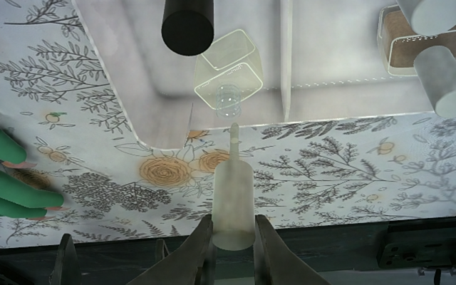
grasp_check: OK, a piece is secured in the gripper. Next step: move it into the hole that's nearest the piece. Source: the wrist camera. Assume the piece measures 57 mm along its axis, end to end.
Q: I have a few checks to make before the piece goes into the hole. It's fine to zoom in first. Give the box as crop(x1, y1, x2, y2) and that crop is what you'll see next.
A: crop(200, 90, 300, 190)
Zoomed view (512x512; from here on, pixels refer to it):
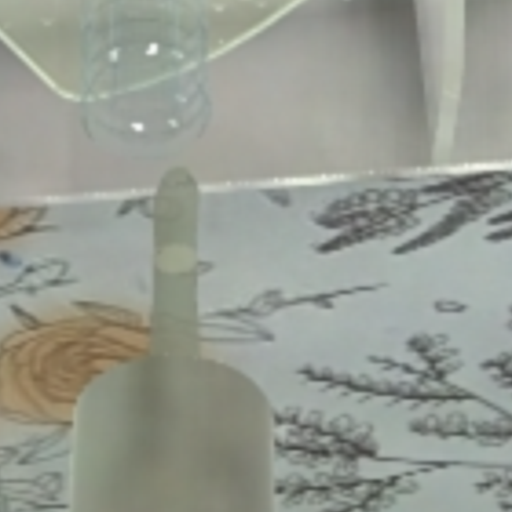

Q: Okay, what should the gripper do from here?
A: Tilt the piece's back end 4° away from the camera, pivoting on its leading end. Move the piece 2.7 mm left and 2.7 mm towards the camera. Then guide it straight in.

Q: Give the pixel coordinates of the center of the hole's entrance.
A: (145, 121)

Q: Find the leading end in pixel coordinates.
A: (176, 175)

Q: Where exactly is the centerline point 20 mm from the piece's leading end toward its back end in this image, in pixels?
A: (174, 348)

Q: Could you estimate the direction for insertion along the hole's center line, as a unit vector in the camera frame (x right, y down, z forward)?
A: [0.00, -0.77, 0.63]

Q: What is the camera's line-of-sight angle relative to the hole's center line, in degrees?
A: 46

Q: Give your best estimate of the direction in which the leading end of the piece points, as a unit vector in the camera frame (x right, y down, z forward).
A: [0.02, -0.73, 0.68]

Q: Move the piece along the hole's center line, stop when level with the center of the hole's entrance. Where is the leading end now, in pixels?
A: (175, 142)

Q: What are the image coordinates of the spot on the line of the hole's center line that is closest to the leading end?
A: (145, 154)

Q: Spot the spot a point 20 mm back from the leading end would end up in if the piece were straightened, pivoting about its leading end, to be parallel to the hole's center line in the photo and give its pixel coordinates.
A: (179, 358)
